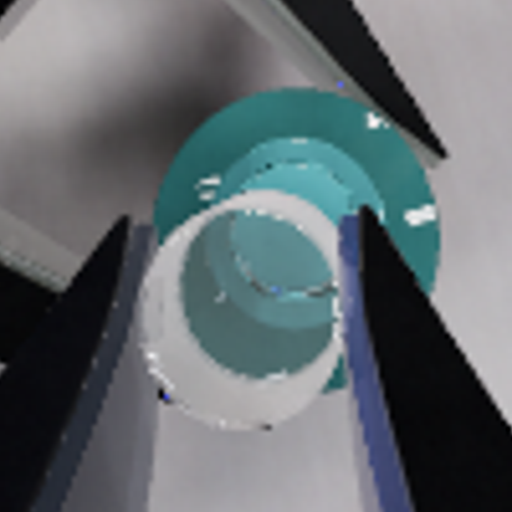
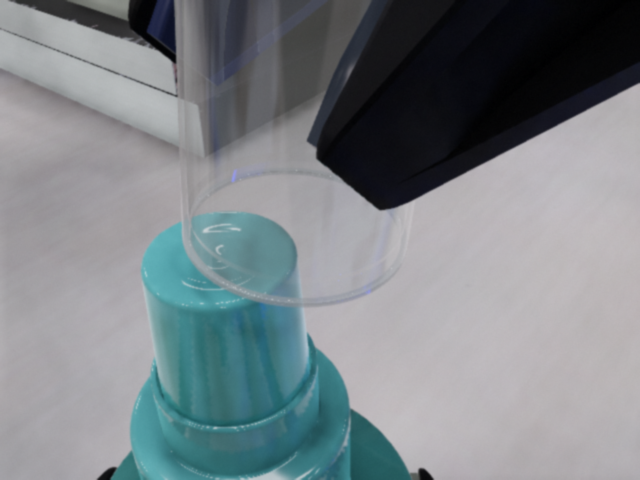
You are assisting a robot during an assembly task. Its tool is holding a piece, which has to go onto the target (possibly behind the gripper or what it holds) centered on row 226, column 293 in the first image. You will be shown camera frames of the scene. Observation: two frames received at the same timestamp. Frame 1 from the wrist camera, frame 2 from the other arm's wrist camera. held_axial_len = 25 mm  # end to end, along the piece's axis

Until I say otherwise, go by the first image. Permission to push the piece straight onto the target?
Not yet. Swing the piece's upper end 3 degrees right and 4 degrees up in the image, pivoting on its bottom. Shift the piece 3.3 mm right and 6.4 mm up in the image. Then guide it straight on.
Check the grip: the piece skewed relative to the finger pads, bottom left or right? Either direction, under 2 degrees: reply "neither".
neither
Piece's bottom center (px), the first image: (264, 285)
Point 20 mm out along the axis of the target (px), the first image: (290, 222)
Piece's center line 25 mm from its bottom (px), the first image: (241, 314)
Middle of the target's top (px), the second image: (219, 252)
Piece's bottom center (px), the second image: (296, 229)
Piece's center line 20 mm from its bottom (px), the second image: (311, 8)
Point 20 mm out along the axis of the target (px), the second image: (192, 38)
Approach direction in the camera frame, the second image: [0.00, 0.79, 0.61]
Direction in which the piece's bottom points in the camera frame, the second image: [-0.08, 0.79, 0.61]
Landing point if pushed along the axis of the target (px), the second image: (296, 245)
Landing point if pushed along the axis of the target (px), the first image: (265, 284)
